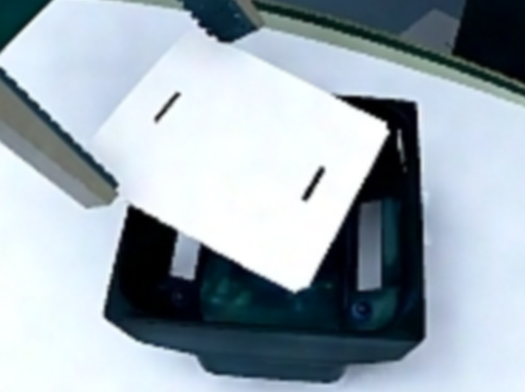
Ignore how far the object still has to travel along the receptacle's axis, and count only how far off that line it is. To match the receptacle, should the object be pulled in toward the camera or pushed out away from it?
Pulled in
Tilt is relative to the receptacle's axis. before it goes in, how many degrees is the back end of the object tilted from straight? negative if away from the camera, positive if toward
+8°
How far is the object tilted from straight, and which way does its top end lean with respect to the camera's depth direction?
8 degrees, top end toward the camera
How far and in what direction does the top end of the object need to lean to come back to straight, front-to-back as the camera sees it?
8° away from the camera
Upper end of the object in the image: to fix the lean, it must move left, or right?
left
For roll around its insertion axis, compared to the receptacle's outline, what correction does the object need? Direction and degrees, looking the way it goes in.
Counterclockwise 22°
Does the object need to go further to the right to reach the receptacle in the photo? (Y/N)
Y
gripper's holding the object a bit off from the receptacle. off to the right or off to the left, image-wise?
to the left
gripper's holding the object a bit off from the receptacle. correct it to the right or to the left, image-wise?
to the right
